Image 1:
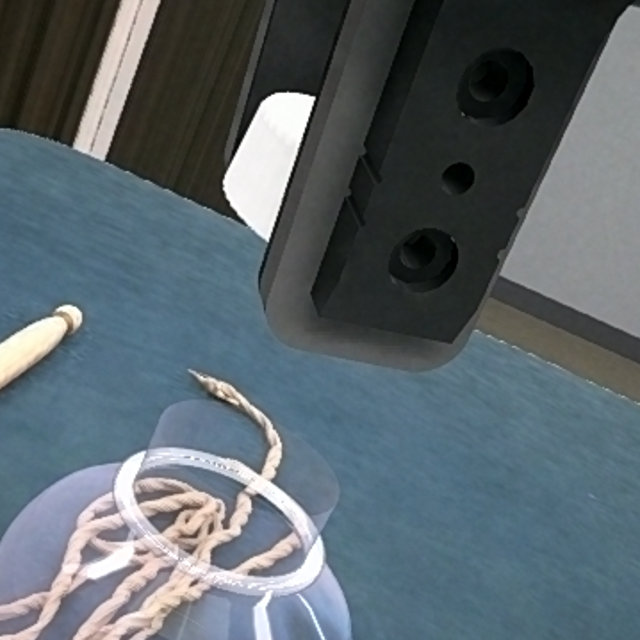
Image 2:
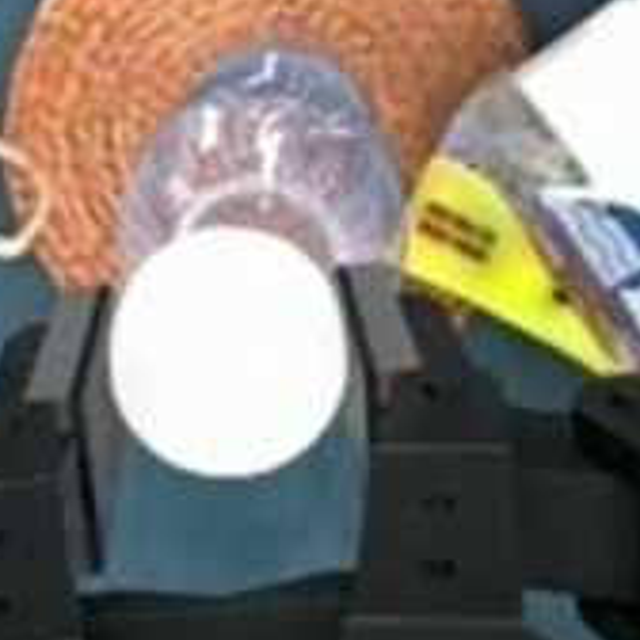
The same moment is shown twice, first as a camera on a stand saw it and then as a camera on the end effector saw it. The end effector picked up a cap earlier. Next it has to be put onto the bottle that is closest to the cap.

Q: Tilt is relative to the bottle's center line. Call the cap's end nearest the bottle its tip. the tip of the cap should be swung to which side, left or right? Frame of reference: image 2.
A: right
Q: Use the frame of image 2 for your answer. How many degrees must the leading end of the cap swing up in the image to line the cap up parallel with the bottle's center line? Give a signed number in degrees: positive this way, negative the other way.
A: 2
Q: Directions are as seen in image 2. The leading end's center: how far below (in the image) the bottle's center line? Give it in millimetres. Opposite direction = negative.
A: 0.7
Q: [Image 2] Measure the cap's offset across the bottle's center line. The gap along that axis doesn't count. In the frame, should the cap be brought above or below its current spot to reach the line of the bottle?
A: Above
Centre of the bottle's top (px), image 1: x=222, y=513
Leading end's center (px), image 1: x=342, y=240
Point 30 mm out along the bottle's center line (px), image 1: x=317, y=320
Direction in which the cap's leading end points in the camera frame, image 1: [-0.40, 0.75, 0.53]
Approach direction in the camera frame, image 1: [-0.37, 0.79, 0.49]
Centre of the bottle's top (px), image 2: x=258, y=266
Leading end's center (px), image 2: x=228, y=339
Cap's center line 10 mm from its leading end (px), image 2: x=228, y=359
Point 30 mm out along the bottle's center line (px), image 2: x=251, y=315
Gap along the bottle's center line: 39.5 mm
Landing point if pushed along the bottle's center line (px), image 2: x=242, y=270
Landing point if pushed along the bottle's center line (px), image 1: x=216, y=501
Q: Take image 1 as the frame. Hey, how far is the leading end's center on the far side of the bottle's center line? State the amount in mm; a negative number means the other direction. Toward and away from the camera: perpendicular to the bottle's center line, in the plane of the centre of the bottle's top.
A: 2.4
